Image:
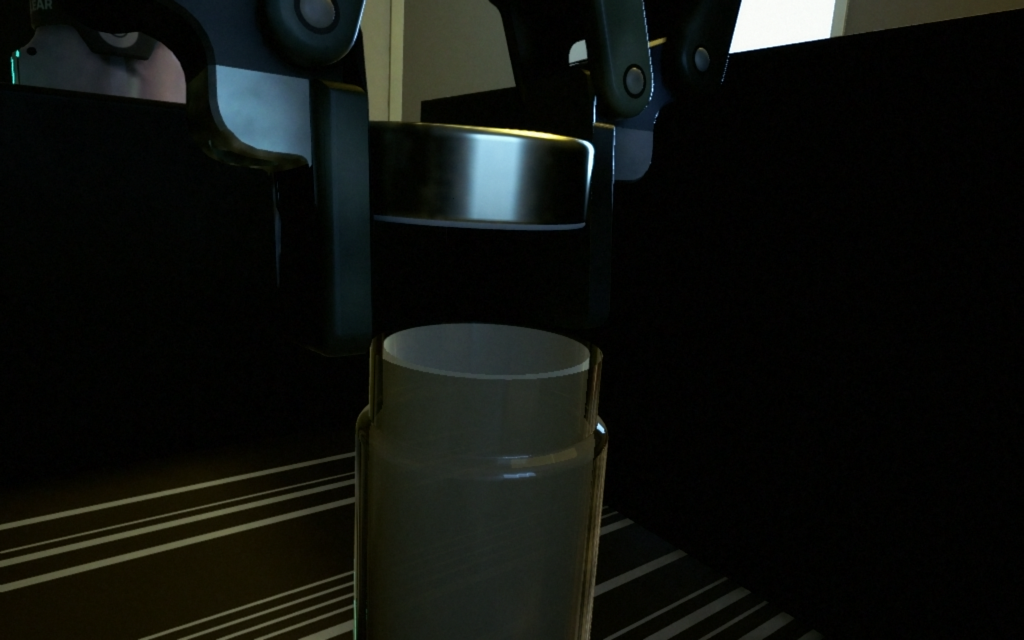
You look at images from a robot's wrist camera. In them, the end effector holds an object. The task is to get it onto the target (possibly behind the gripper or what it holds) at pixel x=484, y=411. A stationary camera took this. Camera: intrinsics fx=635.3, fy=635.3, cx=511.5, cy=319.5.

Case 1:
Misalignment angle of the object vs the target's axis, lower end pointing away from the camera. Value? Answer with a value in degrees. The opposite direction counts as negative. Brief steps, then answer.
If it were straight, the object would be seen about 87° from end-on
It's seen about 86° from end-on
Its top leans 87 - 86 = 1° nearer to the camera, so its lower end points further from the camera
Final answer: 1
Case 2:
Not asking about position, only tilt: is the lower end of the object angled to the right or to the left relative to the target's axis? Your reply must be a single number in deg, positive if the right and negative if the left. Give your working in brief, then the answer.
Lower end at [457, 216]
10 mm back along its center line: [460, 157]
If it were straight, that would be at [459, 157]
The difference has a component of 0.4 px to the right
At about 5.94 px/mm, that's 0.4 / 5.94 = 0.1 mm
Its top leans asin(0.1 / 10) = 1° that way, so its lower end points to the left
Final answer: -1
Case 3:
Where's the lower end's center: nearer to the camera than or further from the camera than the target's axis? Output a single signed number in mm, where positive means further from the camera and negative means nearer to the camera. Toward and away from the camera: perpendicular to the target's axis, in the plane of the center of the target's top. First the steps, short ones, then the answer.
Lower end at [457, 216], target at [484, 411]
Gap along the axis ≈ 33.4 mm
Pushed straight on, it lands at [449, 401]
Its miss has a component of 8.9 px further from the camera
Scale that way ≈ 1.88 px/mm
Offset = 8.9 / 1.88 = 4.7 mm
Final answer: 4.7
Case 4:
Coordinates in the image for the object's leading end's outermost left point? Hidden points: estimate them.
[327, 208]
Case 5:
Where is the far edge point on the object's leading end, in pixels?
[460, 209]
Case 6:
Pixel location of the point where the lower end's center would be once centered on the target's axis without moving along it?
[494, 220]
